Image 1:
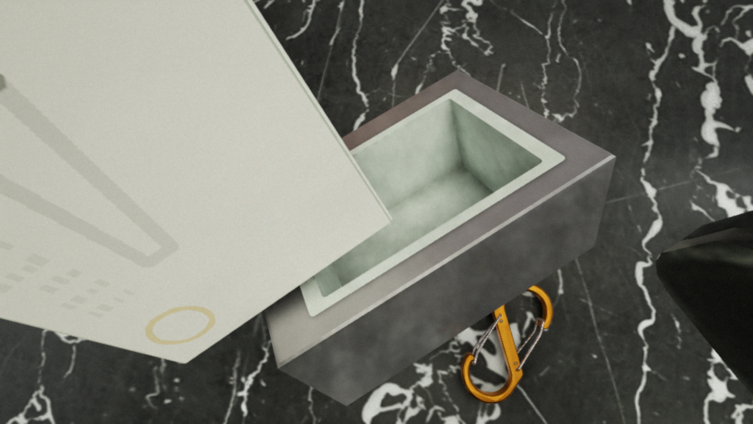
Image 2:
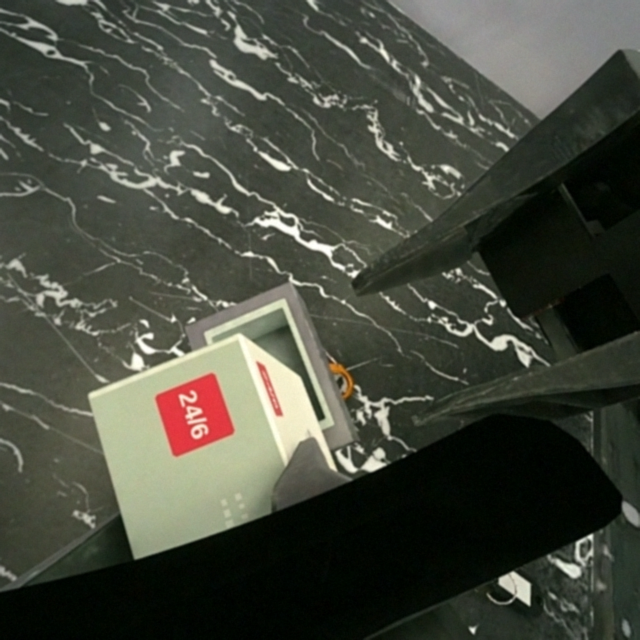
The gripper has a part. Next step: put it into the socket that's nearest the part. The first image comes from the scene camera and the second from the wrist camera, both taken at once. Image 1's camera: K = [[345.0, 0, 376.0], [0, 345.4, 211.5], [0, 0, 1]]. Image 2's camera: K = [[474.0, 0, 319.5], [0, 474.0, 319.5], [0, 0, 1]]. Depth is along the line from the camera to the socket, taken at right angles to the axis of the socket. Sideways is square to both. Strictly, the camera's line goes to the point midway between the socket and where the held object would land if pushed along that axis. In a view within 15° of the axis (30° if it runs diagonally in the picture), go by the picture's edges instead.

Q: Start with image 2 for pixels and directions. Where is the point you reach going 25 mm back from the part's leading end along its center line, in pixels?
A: x=275, y=452
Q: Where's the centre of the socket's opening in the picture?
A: x=266, y=376
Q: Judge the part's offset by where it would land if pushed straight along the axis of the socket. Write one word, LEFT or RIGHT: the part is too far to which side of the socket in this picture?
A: RIGHT
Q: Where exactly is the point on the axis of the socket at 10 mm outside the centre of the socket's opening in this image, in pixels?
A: x=260, y=373
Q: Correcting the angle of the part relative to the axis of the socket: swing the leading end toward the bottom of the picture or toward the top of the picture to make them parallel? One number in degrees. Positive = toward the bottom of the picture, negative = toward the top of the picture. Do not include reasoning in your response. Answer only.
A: +3
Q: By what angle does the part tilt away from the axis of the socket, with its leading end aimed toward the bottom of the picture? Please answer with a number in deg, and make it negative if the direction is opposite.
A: -3
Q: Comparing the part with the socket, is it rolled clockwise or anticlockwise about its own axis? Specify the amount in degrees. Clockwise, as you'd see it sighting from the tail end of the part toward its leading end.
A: 0 degrees
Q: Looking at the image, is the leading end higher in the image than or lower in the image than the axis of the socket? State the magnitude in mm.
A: 31.3 mm lower
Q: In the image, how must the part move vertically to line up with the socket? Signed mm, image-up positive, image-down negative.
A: +31.3 mm
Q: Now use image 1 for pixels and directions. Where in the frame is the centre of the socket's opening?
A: x=396, y=181
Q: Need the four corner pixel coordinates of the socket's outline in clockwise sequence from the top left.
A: x=282, y=196, x=449, y=98, x=544, y=161, x=323, y=298
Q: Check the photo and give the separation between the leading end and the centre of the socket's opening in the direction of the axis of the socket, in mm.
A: 3.8
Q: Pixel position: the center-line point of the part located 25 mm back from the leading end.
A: x=188, y=172
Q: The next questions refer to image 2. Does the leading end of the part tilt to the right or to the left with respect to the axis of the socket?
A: left
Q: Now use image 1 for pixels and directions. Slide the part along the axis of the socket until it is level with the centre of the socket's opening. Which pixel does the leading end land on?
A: x=279, y=246
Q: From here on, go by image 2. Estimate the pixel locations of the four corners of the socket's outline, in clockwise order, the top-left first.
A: x=210, y=337, x=282, y=306, x=326, y=418, x=248, y=451
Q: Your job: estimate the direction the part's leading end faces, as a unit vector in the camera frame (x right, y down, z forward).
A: [0.07, 0.20, 0.98]
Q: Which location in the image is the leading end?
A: x=285, y=448
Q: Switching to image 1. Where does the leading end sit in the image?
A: x=271, y=237
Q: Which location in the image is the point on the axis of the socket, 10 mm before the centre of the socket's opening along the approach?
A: x=384, y=151
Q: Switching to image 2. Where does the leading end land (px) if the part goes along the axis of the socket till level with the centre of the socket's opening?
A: x=287, y=448
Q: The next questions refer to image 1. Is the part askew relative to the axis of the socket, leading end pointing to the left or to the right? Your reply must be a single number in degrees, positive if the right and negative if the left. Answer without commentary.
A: +5
